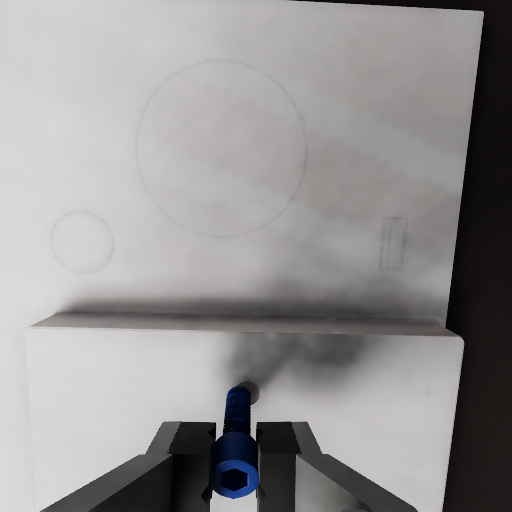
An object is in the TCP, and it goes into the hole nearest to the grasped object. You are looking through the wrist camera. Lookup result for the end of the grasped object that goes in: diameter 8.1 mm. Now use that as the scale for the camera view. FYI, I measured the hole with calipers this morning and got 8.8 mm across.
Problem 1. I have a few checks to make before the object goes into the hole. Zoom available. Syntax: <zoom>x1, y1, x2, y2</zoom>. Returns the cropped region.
<zoom>180, 340, 330, 490</zoom>
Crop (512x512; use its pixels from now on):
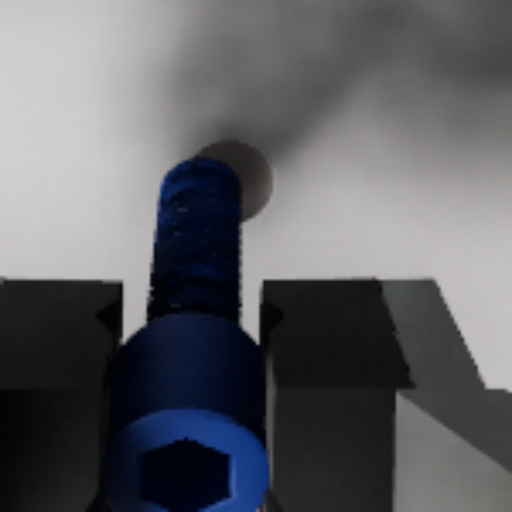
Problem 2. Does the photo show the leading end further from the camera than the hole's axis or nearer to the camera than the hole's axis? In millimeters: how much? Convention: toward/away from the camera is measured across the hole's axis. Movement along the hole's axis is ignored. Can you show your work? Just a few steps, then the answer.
Leading end at [200, 187], hole at [228, 183]
Gap along the axis ≈ 1.0 mm
Pushed straight in, it lands at [201, 181]
Its miss has a component of 1.2 px nearer to the camera
Scale that way ≈ 9.12 px/mm
Offset = 1.2 / 9.12 = 0.1 mm
=> Nearer, 0.1 mm
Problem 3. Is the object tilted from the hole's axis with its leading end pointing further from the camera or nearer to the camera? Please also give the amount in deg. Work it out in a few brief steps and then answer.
If it were straight, the object would be seen about 34° from end-on
It's seen about 41° from end-on
Its tail end leans 41 - 34 = 7° further from the camera, so its leading end points nearer to the camera
=> Nearer, 7°
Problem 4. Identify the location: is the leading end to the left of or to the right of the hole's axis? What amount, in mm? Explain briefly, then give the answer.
Leading end at [200, 187], hole at [228, 183]
Gap along the axis ≈ 1.0 mm
Pushed straight in, it lands at [201, 181]
Its miss has a component of 28.0 px to the left
Scale that way ≈ 9.79 px/mm
Offset = 28.0 / 9.79 = 2.9 mm
=> Left, 2.9 mm
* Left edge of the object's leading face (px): [160, 186]
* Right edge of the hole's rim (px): [273, 184]
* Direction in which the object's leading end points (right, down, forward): [-0.02, -0.25, 0.97]
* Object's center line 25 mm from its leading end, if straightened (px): [187, 396]
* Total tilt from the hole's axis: 7°
